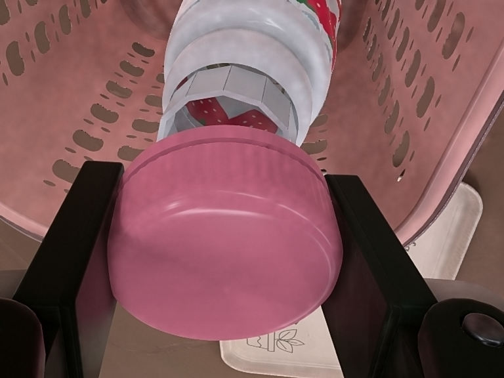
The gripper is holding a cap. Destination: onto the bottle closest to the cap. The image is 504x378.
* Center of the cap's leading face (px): (224,213)

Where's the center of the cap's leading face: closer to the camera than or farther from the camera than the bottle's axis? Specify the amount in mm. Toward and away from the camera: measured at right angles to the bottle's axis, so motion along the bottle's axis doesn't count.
Closer, 6.8 mm

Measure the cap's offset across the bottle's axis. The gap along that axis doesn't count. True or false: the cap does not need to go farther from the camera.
False

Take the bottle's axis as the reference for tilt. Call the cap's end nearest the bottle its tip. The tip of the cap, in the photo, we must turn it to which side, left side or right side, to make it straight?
right

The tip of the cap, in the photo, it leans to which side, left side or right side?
left
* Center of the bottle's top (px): (224,154)
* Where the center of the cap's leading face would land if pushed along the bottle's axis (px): (242,135)
